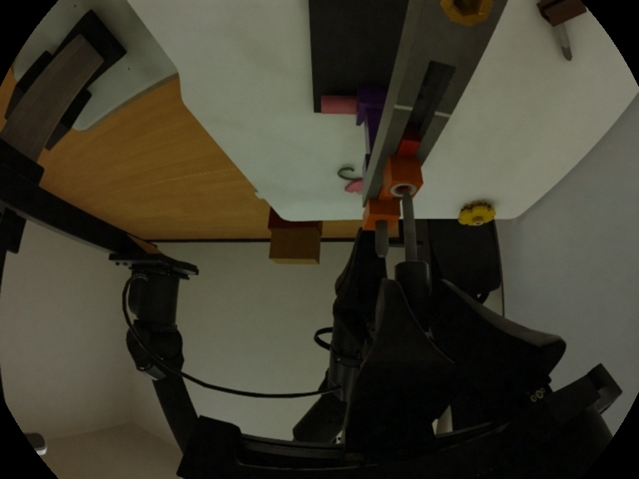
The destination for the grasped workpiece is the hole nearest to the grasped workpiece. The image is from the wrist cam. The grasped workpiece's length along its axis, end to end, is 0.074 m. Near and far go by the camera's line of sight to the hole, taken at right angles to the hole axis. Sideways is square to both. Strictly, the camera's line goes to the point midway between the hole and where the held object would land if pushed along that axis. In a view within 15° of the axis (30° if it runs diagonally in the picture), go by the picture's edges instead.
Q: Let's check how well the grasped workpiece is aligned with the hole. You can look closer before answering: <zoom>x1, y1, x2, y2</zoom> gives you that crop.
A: <zoom>360, 160, 460, 260</zoom>
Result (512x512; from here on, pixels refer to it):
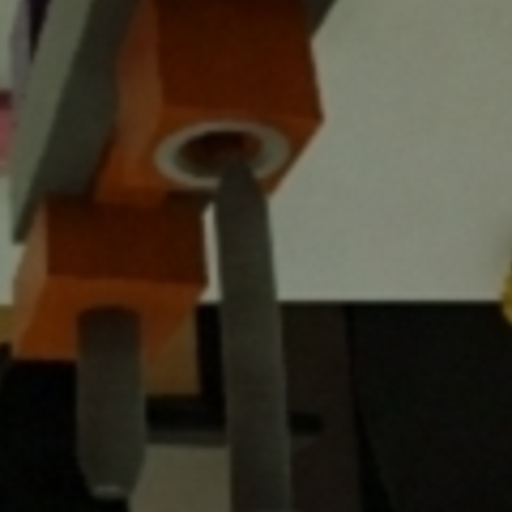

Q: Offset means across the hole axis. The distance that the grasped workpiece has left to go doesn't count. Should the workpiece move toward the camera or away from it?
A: away

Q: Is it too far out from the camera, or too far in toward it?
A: Too far in toward the camera, 2.6 mm.
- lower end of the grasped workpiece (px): (235, 159)
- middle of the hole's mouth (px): (221, 155)
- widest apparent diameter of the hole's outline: 91 px
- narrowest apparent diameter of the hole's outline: 44 px
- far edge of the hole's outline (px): (224, 176)
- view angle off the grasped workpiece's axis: 62°
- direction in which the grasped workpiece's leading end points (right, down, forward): [0.05, -0.96, 0.29]
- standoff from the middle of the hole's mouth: 2.1 mm
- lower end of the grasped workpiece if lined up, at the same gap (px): (223, 172)
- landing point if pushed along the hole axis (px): (233, 142)
